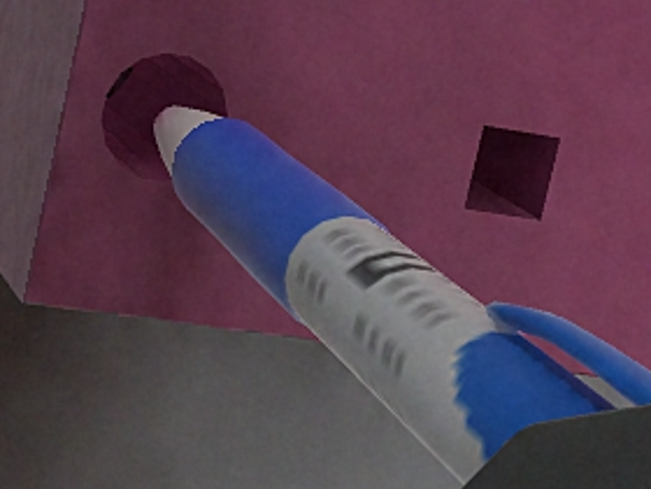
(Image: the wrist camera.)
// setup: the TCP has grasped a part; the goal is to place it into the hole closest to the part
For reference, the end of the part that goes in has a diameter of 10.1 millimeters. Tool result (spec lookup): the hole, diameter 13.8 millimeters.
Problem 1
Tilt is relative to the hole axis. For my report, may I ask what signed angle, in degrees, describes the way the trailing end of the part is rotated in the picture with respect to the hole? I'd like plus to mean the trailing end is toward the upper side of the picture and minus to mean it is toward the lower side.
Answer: +2°

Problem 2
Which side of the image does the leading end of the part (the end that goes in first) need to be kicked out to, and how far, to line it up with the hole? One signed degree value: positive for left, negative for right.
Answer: 3°
